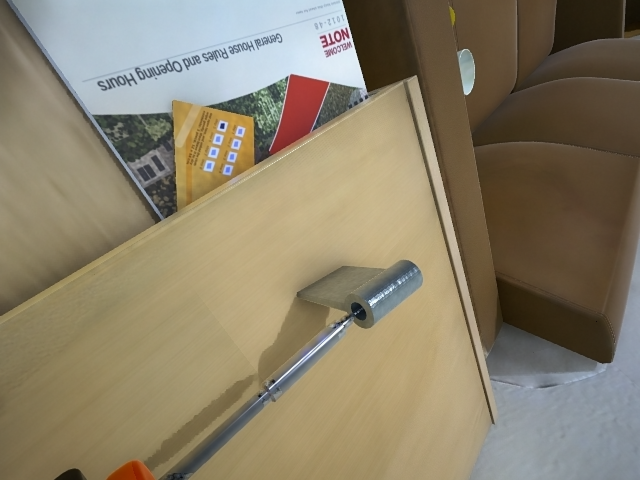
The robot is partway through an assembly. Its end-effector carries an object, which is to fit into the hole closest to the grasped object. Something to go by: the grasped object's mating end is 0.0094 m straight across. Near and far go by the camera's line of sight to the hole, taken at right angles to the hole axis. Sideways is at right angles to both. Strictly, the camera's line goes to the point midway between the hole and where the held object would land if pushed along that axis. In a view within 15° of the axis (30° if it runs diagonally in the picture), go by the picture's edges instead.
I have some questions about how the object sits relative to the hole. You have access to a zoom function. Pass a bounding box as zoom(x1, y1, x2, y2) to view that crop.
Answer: zoom(290, 280, 390, 380)
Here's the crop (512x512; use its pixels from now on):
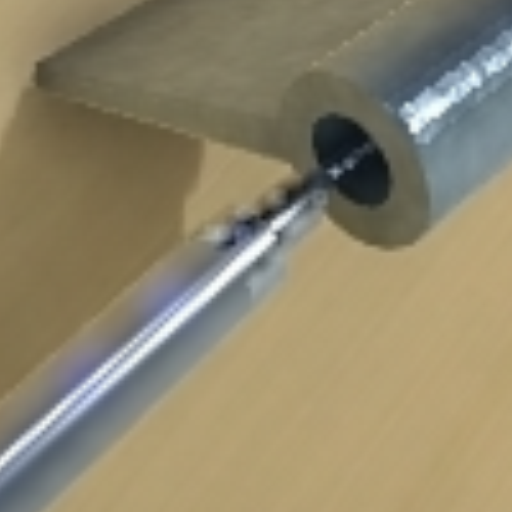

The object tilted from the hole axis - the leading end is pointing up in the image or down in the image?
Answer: Up

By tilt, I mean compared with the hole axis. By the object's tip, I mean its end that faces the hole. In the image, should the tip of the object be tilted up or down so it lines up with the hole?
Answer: down
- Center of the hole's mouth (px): [351, 160]
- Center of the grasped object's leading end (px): [329, 173]
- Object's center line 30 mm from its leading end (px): [123, 362]
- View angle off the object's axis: 58°
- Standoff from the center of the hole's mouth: 4.9 mm
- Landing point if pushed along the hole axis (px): [360, 150]
